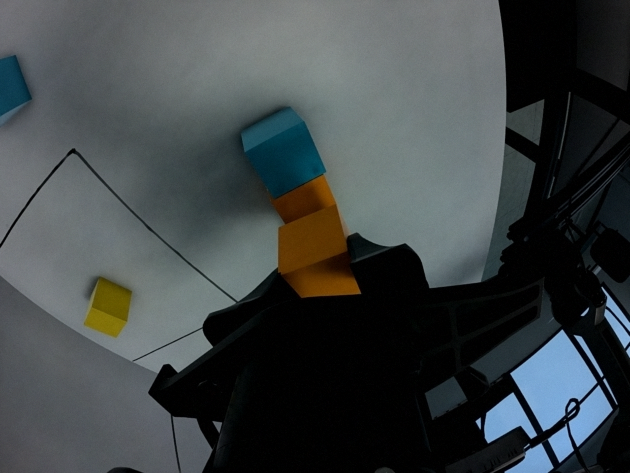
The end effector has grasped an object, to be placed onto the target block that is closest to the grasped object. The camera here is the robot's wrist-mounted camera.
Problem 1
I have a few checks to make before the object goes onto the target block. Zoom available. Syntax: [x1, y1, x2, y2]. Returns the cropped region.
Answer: [190, 120, 390, 320]
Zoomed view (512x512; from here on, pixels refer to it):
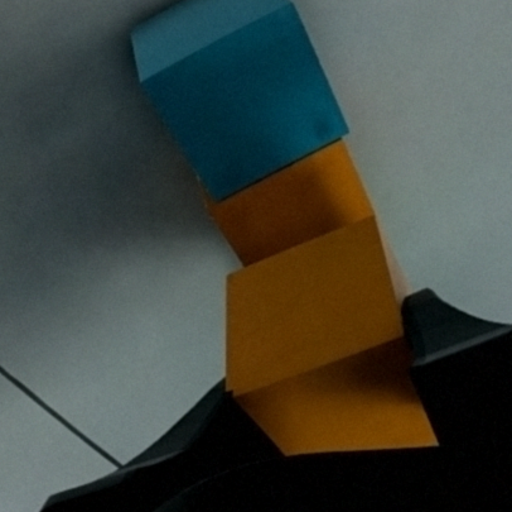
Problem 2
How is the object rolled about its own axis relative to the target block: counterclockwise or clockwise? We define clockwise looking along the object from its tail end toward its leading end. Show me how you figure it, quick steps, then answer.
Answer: Across its leading end, its midline runs from (262, 324) to (402, 270)
Matched to the target block, that would run from (260, 322) to (403, 272)
So it's rolled about 2° counterclockwise
Final answer: counterclockwise
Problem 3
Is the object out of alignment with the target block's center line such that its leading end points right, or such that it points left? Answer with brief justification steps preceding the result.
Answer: Leading end at (330, 297)
30 mm back along its center line: (344, 386)
If it were straight, that would be at (369, 380)
The difference has a component of 26.0 px left
At about 4.34 px/mm, that's 26.0 / 4.34 = 6.0 mm
Its tail end leans asin(6.0 / 30) = 12° that way, so its leading end points right
Final answer: right
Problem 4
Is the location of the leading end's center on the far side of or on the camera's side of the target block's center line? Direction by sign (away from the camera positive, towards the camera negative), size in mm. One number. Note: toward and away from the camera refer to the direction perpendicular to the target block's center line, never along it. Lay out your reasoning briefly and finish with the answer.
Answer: Leading end at (330, 297), target block at (302, 226)
Gap along the axis ≈ 23.6 mm
Pushed straight on, it lands at (305, 245)
Its miss has a component of 17.8 px away from the camera
Scale that way ≈ 2.76 px/mm
Offset = 17.8 / 2.76 = 6.4 mm
Final answer: 6.4
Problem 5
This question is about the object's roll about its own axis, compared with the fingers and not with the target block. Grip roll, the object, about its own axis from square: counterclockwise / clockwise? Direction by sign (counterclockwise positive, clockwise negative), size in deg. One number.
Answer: 2
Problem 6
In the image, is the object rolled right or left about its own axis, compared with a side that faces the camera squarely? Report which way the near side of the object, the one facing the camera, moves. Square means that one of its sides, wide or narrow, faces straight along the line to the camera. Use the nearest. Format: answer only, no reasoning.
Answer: left
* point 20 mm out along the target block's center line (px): (324, 270)
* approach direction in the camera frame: [-0.29, -0.63, 0.72]
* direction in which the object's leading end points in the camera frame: [-0.09, -0.68, 0.73]
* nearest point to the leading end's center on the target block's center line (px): (328, 278)
